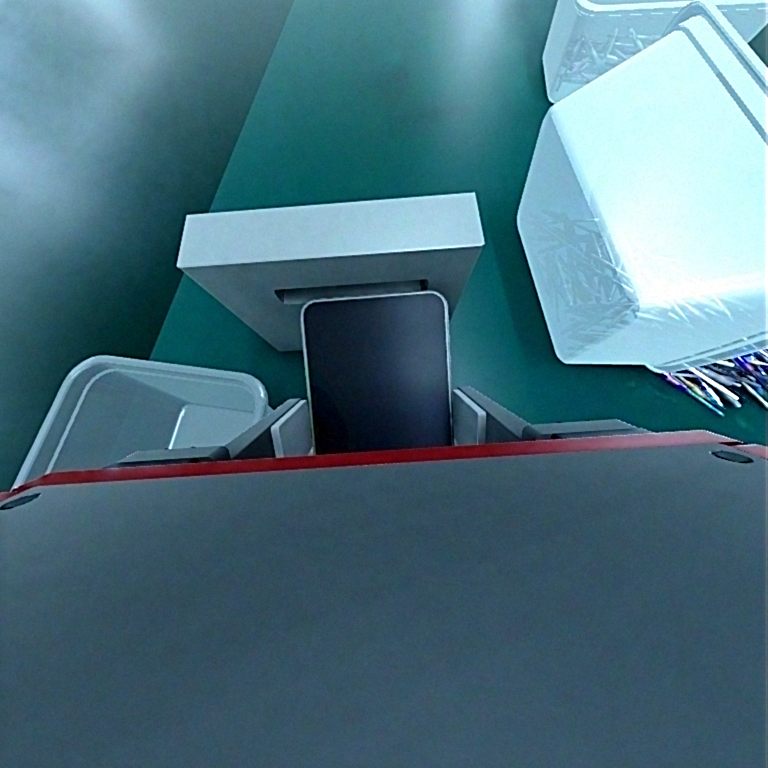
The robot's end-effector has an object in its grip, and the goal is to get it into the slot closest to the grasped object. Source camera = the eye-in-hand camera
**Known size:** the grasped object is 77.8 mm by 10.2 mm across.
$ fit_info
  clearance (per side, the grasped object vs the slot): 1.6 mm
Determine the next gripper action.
Tilt the object's rear end 2.5° left and 18.9° closer to the camera, pivoting on its leading end. Move the object 0.0107 m left and 0.0013 m farther from the camera. Then guide it straight in.
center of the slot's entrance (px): [352, 292]
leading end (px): [372, 295]
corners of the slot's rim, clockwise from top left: [272, 289], [429, 278], [426, 295], [283, 304]
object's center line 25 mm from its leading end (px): [375, 343]
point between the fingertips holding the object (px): [381, 418]
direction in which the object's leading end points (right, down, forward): [-0.07, -0.99, -0.07]
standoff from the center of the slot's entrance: 0.0030 m
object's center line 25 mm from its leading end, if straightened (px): [374, 338]
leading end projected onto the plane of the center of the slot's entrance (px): [372, 290]
